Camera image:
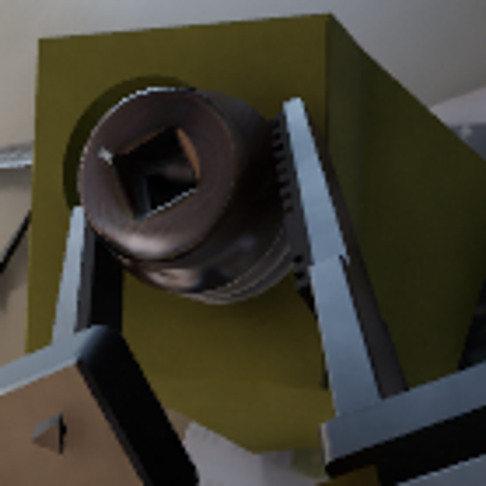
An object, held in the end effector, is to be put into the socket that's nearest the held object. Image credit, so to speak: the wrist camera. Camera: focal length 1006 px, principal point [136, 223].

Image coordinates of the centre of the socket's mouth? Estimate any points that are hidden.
[146, 169]
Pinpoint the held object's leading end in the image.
[223, 208]
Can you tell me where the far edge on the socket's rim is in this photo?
[67, 144]
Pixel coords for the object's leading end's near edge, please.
[311, 236]
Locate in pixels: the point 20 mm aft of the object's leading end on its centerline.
[190, 191]
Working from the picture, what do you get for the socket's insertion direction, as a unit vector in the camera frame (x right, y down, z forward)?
[0.41, 0.08, 0.91]
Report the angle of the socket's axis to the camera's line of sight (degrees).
25°
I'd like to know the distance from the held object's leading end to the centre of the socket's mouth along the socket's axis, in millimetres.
3 mm
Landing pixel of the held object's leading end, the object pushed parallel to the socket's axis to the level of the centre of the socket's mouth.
[227, 209]
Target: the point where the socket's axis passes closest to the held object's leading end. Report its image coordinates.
[142, 167]
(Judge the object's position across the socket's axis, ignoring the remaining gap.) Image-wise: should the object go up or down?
Up
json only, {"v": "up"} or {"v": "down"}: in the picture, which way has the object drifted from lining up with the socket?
{"v": "down"}
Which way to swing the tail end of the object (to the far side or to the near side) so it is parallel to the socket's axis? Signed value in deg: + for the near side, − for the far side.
3
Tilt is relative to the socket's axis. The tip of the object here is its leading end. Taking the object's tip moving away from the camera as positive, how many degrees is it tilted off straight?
-3°
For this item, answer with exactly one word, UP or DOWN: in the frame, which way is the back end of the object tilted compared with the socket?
UP
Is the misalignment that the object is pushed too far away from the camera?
No
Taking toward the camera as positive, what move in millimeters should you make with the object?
-23 mm
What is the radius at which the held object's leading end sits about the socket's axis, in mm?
23 mm
